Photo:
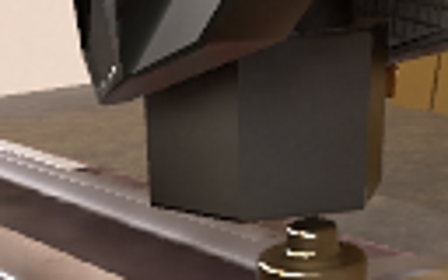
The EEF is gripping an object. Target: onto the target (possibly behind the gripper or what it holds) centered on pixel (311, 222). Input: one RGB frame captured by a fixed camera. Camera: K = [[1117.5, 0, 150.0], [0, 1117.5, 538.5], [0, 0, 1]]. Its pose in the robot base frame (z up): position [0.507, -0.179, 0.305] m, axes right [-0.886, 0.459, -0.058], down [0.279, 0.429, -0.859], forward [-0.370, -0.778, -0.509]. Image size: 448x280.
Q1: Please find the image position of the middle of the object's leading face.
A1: (267, 196)

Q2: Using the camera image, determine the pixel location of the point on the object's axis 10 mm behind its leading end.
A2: (267, 92)

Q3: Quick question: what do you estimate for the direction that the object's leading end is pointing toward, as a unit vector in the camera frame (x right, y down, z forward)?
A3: [0.05, 0.88, 0.48]

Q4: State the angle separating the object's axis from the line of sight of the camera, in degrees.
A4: 78.1

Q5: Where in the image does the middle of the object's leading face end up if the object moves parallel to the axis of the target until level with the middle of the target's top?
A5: (267, 201)

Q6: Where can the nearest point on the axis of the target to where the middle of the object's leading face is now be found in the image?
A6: (312, 216)

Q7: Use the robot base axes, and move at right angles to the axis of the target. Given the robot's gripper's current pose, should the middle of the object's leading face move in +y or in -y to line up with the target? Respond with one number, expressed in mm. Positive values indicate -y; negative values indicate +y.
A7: -9.4

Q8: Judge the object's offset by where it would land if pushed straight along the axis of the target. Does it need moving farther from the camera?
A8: No.

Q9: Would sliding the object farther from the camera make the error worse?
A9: Yes

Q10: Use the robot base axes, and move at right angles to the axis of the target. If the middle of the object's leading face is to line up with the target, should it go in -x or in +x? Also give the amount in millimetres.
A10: 1.0 mm +x

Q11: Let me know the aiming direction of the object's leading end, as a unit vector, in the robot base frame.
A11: [0.02, 0.03, -1.00]

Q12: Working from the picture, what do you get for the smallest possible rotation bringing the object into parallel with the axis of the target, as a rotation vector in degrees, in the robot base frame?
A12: [-1, 1, 0]

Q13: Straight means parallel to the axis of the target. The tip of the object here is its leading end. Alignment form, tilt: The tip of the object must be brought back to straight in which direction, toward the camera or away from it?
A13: The tip must be brought back 1.9° away from the camera.

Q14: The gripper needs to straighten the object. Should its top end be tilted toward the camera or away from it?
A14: toward
